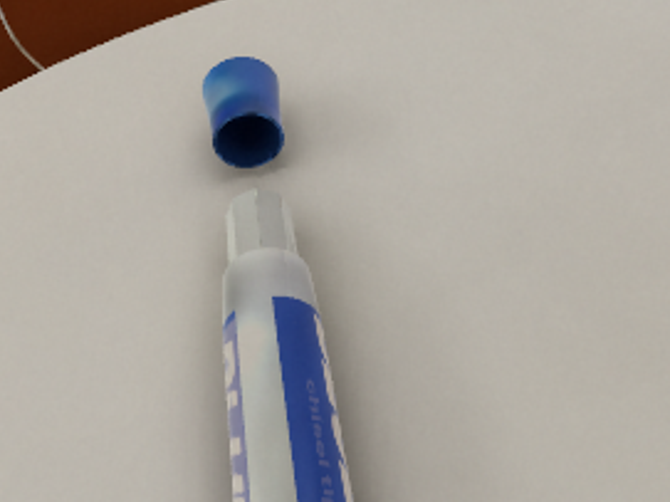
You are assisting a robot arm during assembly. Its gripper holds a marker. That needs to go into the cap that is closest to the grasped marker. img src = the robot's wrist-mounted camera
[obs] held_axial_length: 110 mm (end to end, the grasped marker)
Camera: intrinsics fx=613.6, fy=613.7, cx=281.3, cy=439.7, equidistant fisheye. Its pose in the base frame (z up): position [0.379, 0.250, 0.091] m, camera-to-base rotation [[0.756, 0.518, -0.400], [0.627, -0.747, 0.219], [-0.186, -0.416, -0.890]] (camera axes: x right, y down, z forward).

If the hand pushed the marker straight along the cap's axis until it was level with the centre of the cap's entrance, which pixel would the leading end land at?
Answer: (249, 155)
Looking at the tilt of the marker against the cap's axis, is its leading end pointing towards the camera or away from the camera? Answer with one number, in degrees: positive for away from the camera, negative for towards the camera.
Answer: 2
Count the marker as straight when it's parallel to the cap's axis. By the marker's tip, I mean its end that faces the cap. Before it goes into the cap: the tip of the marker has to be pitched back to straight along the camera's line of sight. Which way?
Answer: Toward the lens
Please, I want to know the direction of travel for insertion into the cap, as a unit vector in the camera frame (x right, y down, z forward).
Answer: [-0.12, -0.89, 0.44]
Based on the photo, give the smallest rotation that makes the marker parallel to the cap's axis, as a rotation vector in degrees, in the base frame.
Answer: [2, 2, 1]
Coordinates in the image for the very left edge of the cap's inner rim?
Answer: (216, 146)
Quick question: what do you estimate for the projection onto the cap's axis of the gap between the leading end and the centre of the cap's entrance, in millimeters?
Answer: 19.8
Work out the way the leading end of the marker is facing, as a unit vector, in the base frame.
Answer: [-0.72, 0.69, -0.04]
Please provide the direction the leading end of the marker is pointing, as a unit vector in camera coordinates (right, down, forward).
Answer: [-0.10, -0.88, 0.47]
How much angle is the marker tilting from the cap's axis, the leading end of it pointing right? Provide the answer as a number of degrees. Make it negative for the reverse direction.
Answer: 1
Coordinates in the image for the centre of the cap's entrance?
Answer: (248, 141)
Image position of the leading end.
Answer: (258, 212)
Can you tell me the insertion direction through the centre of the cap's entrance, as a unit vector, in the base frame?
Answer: [-0.73, 0.69, 0.00]
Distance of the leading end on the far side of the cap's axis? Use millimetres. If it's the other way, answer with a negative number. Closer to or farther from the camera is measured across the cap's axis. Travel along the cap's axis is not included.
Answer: 4.0
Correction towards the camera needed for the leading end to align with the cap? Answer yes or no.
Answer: Yes
